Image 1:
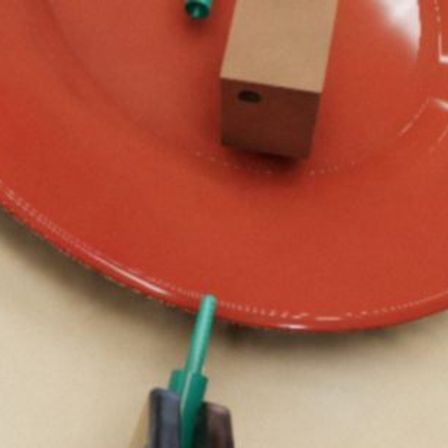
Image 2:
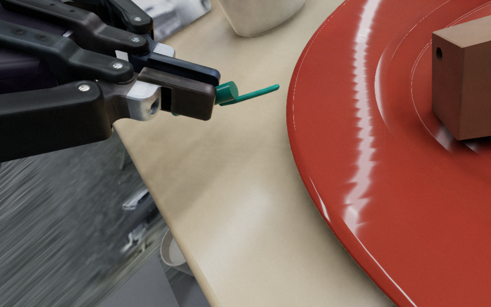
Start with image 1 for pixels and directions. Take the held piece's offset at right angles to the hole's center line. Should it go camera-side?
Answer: No.
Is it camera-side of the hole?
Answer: Yes.
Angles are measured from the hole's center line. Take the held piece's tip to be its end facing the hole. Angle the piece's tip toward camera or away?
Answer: away
